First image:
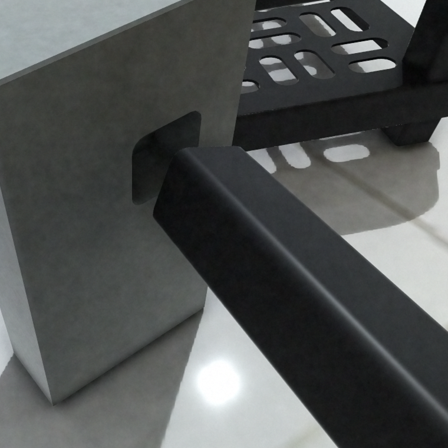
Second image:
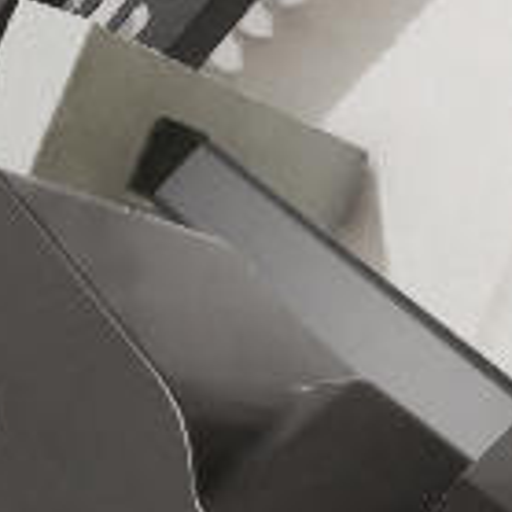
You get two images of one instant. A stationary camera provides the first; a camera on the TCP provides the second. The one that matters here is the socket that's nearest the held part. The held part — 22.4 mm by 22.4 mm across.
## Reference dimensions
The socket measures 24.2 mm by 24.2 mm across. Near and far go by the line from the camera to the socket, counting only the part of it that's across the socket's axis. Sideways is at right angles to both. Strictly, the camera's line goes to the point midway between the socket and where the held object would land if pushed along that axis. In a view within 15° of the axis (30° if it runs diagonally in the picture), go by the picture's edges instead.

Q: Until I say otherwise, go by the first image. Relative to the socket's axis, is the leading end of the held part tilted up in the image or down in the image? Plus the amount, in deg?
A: 7 degrees up
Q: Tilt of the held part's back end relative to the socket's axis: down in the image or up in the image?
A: down
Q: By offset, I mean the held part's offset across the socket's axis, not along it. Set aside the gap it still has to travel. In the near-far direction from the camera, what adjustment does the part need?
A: Move it farther from the camera.
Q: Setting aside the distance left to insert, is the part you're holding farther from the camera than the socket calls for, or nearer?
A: Nearer
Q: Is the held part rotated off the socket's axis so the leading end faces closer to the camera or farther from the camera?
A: farther
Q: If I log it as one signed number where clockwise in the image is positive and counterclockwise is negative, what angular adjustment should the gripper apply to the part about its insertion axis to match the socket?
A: -19°
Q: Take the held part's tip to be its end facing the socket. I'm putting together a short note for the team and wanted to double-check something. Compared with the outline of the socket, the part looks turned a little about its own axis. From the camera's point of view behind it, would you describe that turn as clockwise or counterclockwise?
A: Clockwise
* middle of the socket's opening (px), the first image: [166, 159]
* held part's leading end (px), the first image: [196, 183]
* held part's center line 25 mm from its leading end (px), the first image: [252, 243]
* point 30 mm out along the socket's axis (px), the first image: [244, 219]
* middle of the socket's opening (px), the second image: [169, 166]
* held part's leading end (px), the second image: [197, 188]
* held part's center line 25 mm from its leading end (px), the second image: [255, 238]
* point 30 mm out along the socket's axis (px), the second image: [249, 202]
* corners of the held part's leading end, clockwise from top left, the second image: [207, 135], [245, 178], [187, 240], [145, 200]
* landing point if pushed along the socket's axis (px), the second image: [160, 171]
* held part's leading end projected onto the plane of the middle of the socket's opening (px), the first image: [160, 155]
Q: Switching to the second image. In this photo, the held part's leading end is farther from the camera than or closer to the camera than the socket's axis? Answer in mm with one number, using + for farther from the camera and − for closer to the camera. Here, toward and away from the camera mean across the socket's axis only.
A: -2.3
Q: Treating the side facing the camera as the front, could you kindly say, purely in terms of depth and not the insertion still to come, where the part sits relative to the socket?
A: In front of it
